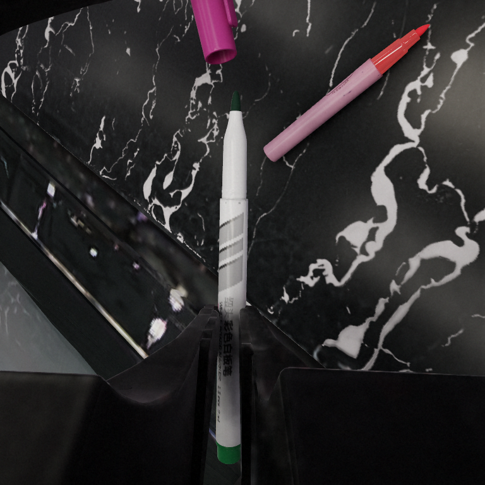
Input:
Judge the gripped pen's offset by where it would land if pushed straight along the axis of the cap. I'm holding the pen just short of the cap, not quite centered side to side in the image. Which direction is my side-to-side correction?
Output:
Leftward.
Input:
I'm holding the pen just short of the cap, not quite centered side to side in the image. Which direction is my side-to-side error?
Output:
Rightward.
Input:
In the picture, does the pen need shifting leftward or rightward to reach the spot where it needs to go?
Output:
It needs shifting leftward.
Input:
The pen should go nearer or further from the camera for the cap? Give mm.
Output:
Nearer, 3 mm.
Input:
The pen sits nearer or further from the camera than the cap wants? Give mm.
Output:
Further, 3 mm.
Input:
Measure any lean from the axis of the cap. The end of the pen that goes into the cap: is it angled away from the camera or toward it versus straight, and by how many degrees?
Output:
Toward the camera, 7°
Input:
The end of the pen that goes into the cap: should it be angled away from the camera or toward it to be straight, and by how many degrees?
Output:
Away from the camera, 7°
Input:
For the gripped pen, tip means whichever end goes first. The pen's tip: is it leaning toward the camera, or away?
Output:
toward
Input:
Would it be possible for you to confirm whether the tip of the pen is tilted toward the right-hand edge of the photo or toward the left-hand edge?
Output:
It is tilted toward the right-hand edge.
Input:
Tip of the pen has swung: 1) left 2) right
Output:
2
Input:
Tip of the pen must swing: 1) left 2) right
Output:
1
